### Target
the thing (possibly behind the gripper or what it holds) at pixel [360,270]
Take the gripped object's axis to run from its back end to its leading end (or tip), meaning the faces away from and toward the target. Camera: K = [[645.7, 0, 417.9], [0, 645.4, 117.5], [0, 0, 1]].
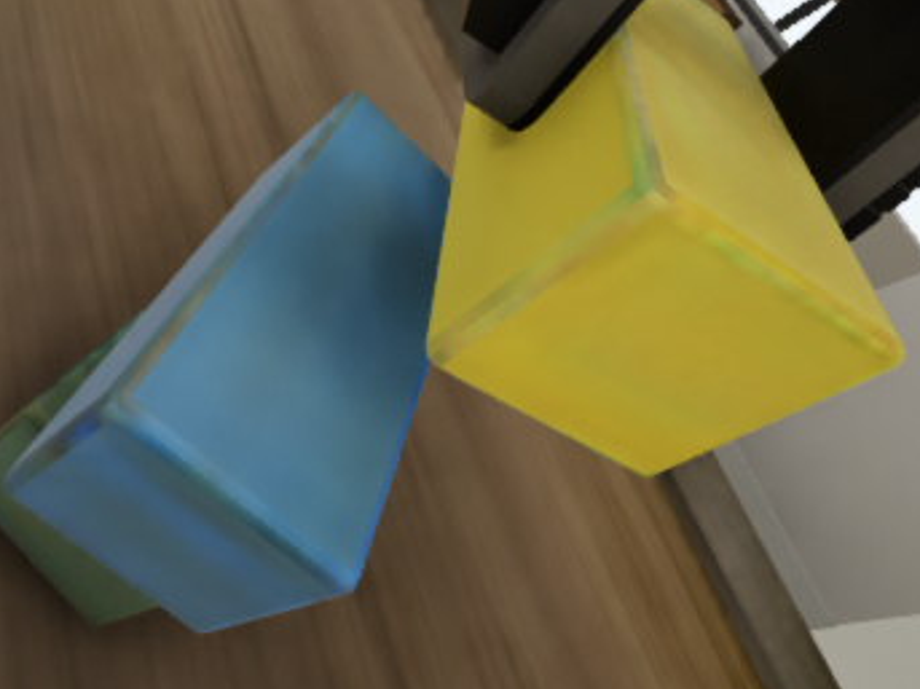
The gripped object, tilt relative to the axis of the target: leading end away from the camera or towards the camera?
Away
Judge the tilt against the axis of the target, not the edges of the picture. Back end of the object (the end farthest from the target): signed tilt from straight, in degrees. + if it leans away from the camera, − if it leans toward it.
-4°
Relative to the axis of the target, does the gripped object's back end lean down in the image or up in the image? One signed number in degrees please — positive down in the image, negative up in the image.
-7
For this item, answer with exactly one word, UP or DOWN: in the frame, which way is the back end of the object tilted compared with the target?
UP
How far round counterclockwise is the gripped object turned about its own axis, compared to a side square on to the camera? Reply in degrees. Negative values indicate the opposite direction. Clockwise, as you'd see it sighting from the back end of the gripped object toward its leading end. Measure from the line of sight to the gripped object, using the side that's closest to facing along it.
31
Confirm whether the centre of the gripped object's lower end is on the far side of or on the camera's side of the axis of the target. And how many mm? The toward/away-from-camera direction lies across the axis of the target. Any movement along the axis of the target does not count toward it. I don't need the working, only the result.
20 mm to the far side
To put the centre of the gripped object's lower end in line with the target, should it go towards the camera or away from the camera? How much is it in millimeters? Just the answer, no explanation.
20 mm towards
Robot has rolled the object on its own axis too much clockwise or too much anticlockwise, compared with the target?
anticlockwise
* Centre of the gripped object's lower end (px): (539, 213)
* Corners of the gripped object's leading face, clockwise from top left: (471, 46), (601, 135), (650, 486), (419, 362)
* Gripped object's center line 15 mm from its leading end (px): (617, 146)
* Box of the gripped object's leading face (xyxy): [419, 46, 650, 486]
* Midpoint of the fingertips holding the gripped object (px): (632, 124)
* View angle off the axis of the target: 47°
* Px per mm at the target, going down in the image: 8.1
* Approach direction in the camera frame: [-0.66, 0.54, 0.52]
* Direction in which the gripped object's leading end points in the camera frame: [-0.55, 0.63, 0.54]
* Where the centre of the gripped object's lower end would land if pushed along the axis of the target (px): (462, 260)
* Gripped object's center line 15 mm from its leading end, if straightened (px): (630, 157)
